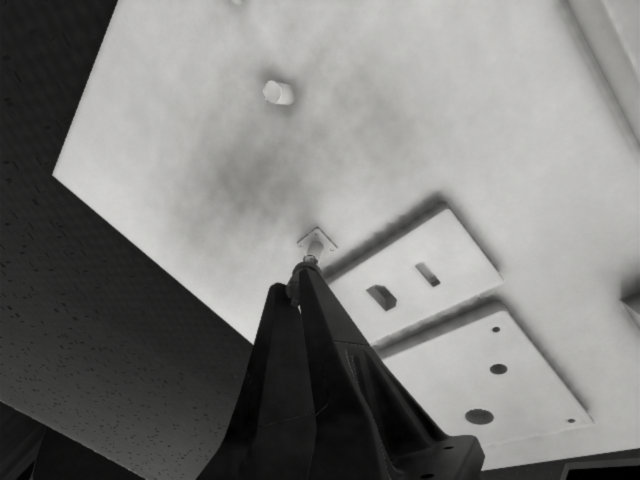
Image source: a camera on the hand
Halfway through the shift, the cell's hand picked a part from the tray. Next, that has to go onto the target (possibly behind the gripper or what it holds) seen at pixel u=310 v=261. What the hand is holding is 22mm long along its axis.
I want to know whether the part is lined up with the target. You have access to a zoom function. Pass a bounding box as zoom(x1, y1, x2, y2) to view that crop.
zoom(270, 230, 370, 330)
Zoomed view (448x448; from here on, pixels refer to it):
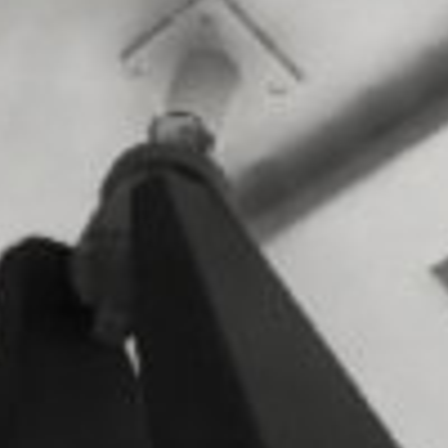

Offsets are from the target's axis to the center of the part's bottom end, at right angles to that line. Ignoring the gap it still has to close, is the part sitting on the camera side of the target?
No

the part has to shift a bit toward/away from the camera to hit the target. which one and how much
toward, 1.7 mm
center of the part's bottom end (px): [171, 196]
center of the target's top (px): [182, 140]
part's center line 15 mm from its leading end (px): [134, 282]
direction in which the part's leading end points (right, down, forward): [0.20, -0.44, 0.88]
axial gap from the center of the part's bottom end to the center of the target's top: 8.3 mm
